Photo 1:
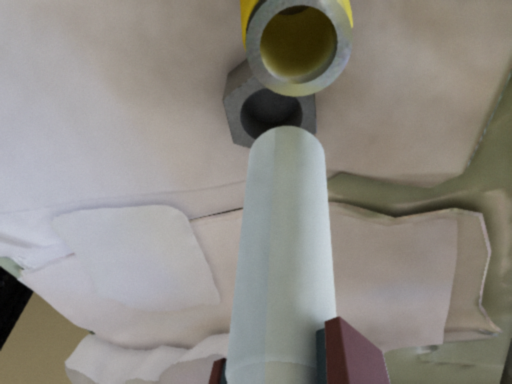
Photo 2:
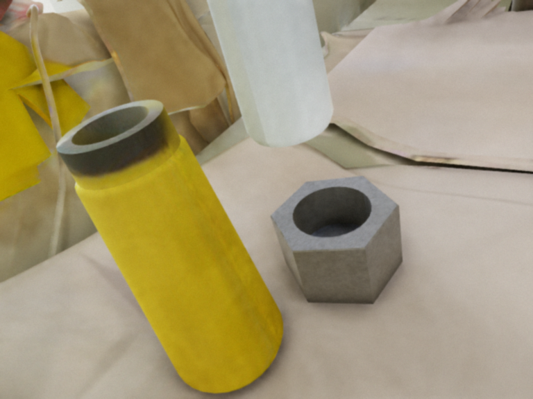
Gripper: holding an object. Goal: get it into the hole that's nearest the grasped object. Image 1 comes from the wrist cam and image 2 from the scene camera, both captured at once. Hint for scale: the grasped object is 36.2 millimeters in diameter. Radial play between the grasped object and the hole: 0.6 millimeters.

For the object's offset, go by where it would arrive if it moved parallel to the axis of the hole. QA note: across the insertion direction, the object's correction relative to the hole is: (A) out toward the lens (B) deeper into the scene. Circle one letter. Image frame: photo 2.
A
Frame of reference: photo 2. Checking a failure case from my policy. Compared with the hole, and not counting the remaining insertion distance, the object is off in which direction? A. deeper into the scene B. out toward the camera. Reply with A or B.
A
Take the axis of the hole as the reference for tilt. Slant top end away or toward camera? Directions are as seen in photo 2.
away
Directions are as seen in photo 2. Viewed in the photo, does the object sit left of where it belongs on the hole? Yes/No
Yes
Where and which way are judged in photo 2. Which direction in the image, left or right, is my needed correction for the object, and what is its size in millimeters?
Right, 9.1 mm
